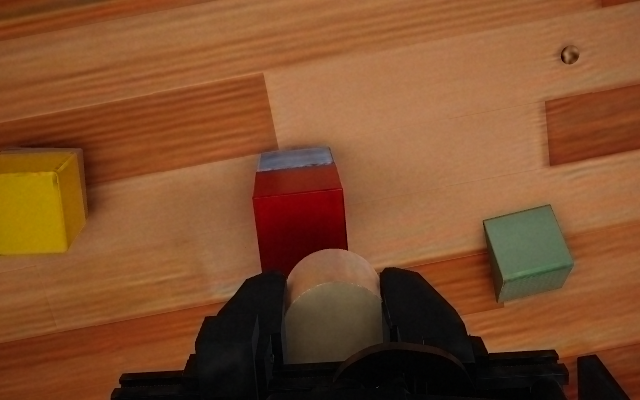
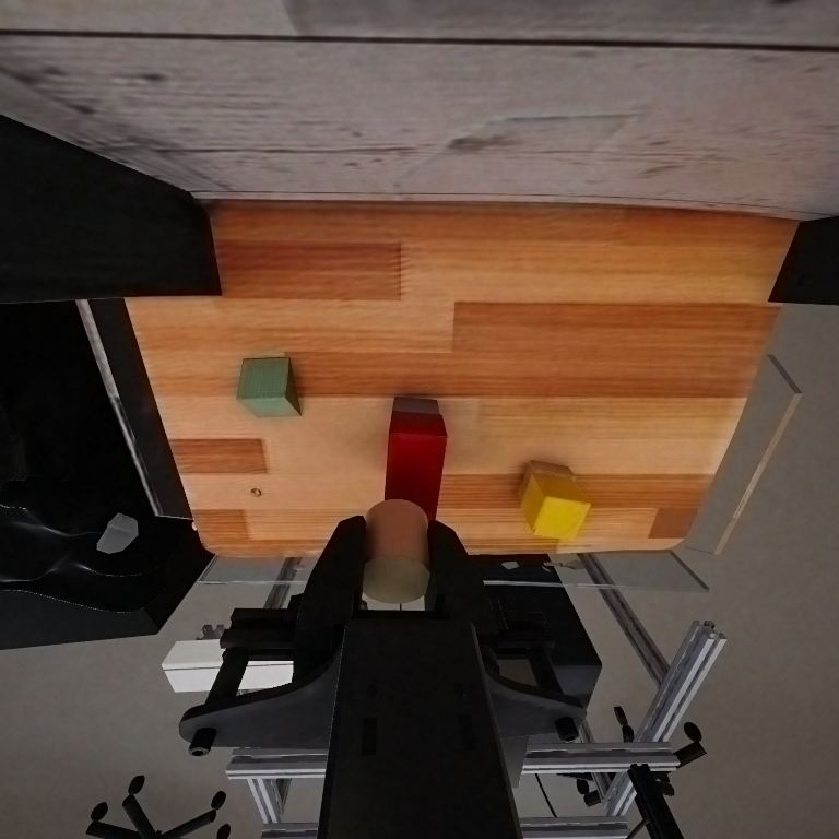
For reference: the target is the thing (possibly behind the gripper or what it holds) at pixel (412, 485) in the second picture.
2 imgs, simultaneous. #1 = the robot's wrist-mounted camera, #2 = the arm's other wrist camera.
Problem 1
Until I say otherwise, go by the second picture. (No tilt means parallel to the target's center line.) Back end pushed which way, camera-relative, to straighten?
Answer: Toward the camera.

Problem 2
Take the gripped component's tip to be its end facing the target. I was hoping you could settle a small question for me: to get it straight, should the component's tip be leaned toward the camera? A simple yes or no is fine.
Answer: No

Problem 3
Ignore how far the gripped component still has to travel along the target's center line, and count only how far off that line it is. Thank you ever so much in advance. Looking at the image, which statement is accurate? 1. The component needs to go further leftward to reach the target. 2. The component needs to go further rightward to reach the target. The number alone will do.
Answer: 2

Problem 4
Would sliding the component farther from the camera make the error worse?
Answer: Yes

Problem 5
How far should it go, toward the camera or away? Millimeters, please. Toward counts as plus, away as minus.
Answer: +4 mm
